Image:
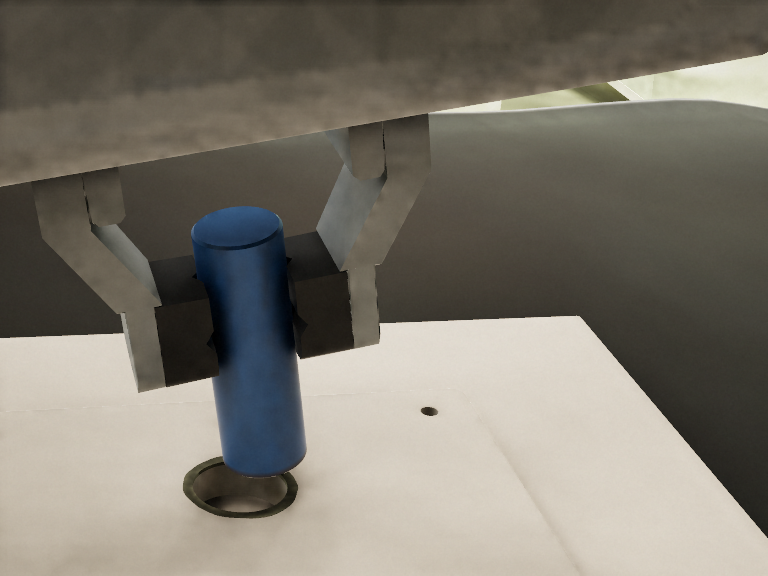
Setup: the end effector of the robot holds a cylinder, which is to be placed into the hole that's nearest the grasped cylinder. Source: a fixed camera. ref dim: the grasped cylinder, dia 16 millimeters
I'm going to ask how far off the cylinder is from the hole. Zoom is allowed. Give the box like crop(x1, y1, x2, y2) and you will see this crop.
crop(20, 126, 470, 576)
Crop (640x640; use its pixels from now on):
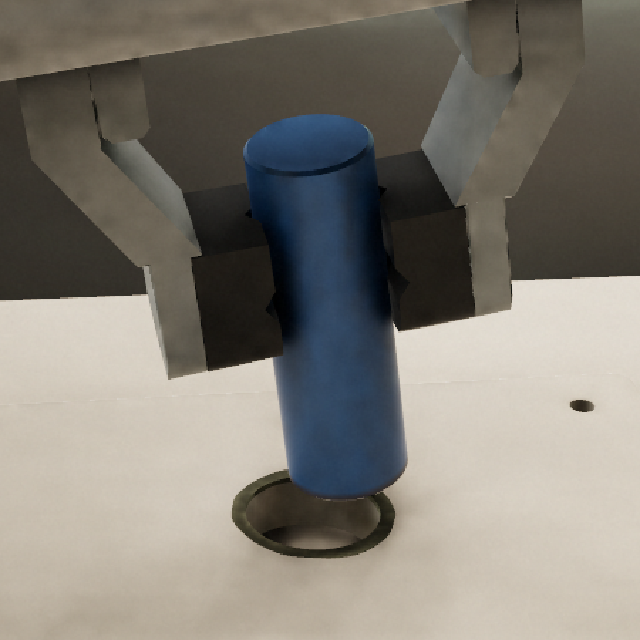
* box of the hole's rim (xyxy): [245, 476, 380, 549]
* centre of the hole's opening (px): (313, 511)
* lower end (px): (348, 467)
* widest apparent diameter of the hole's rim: 136 px
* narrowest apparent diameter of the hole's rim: 73 px
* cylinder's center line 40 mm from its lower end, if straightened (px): (368, 194)
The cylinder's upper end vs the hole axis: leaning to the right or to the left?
left
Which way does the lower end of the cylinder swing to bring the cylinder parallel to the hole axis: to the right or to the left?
left
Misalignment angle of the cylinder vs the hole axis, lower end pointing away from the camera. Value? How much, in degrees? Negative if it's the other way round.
5
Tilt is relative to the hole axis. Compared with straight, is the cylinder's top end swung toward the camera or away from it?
The top end is swung toward the camera.
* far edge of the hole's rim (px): (316, 475)
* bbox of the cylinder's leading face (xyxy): [288, 432, 408, 503]
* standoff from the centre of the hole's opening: 5.2 mm
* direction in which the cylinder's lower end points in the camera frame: [0.06, 0.86, 0.50]
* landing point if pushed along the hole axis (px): (346, 500)
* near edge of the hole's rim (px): (310, 549)
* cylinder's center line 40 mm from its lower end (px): (315, 206)
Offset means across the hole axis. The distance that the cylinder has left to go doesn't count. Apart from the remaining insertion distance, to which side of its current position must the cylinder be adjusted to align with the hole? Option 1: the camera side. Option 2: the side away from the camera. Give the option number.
1
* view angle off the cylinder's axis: 54 degrees
